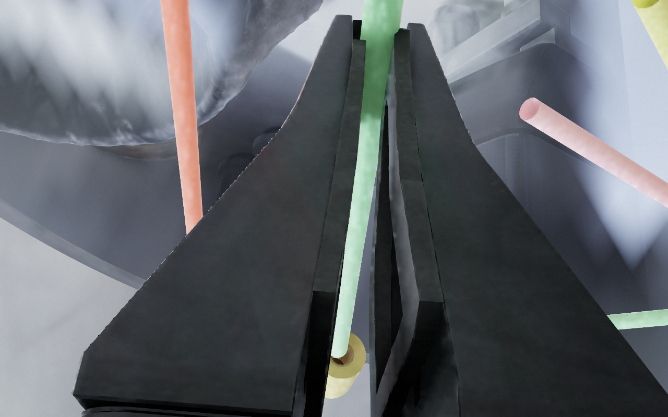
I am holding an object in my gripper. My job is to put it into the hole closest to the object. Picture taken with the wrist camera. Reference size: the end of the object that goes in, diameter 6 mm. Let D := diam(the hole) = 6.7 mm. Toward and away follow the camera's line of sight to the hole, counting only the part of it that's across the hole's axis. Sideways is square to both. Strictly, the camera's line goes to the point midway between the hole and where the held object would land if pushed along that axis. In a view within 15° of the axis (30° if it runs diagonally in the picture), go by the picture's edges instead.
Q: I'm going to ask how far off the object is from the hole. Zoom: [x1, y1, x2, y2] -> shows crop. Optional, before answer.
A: [280, 290, 380, 390]
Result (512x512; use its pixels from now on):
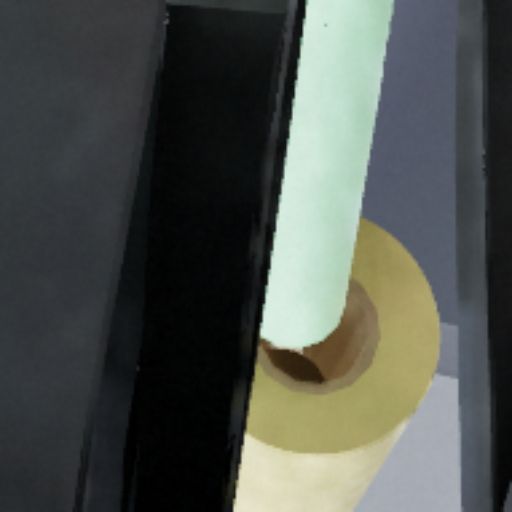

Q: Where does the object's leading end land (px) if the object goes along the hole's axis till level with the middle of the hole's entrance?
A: (283,321)

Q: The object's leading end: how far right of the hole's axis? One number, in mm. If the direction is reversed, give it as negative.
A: -1.8

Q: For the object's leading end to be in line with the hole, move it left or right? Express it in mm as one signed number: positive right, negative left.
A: 1.8

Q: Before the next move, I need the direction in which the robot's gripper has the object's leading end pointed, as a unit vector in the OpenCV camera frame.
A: [-0.05, 0.53, 0.85]

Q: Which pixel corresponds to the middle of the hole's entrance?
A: (313,328)

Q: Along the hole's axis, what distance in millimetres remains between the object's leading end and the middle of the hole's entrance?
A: 4.8 mm

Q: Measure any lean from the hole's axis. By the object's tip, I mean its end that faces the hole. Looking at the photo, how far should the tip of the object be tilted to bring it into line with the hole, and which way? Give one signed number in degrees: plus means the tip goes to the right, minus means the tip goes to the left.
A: -7°

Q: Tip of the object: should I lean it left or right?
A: Left.

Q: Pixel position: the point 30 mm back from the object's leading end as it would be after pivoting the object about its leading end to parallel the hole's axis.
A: (367,145)

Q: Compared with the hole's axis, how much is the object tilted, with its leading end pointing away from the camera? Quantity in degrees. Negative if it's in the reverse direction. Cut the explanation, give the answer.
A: -4

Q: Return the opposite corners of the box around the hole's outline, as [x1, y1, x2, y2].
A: [259, 274, 367, 383]

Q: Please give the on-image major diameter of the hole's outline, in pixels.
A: 112 px

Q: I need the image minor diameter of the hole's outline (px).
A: 106 px

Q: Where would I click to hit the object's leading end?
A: (293,299)
